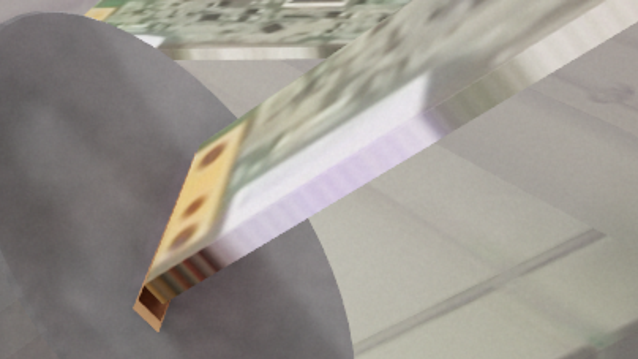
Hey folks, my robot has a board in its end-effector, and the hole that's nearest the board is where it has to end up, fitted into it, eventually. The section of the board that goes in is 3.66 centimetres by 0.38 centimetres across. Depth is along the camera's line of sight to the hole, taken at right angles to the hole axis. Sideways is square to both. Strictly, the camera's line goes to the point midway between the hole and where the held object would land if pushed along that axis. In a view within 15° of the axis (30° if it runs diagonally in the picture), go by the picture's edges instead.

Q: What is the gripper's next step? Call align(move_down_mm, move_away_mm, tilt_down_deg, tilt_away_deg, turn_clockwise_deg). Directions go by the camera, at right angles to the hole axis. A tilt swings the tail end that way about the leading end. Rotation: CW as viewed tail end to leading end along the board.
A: align(1.6, -0.9, -3, 0, 1)
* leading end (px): (180, 220)
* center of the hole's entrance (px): (178, 236)
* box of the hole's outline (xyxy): [138, 160, 213, 321]
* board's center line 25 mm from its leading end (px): (317, 133)
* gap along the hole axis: 1.3 mm
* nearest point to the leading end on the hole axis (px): (184, 231)
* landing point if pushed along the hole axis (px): (174, 225)
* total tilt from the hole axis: 3 deg
